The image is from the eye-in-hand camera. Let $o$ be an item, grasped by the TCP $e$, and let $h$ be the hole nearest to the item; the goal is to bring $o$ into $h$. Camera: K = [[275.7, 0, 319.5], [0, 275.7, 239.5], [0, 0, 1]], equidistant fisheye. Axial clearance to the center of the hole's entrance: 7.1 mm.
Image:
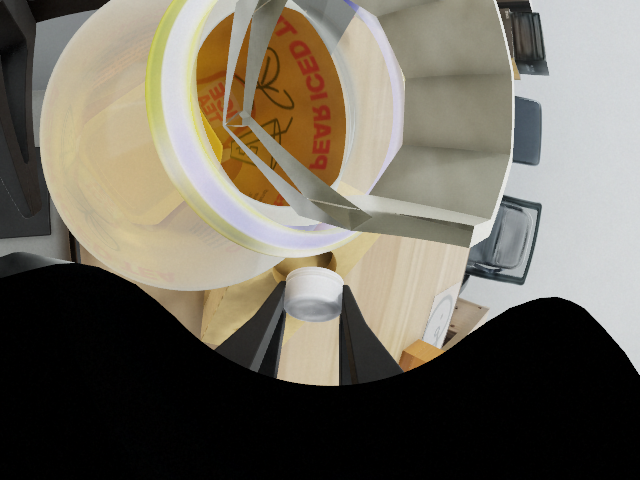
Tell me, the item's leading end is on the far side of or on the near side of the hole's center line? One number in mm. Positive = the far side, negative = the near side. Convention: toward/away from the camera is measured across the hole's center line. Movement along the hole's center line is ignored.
4.6

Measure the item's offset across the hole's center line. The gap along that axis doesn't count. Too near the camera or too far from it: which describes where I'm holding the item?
Too far from it.

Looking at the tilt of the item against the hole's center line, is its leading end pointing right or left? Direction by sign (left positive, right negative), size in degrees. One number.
-15

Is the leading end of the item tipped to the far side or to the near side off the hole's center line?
near side

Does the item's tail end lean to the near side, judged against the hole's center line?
no

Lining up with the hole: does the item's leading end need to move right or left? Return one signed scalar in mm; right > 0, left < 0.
-3.3

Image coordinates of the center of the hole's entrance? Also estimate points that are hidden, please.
(305, 269)

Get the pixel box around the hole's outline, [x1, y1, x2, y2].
[272, 244, 336, 291]

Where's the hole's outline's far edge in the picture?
(309, 290)

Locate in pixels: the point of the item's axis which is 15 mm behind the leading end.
(312, 309)

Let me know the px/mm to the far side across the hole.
1.4

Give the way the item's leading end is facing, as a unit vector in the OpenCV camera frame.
[0.06, -0.75, 0.66]

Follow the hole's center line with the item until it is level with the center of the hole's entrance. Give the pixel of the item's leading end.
(312, 274)
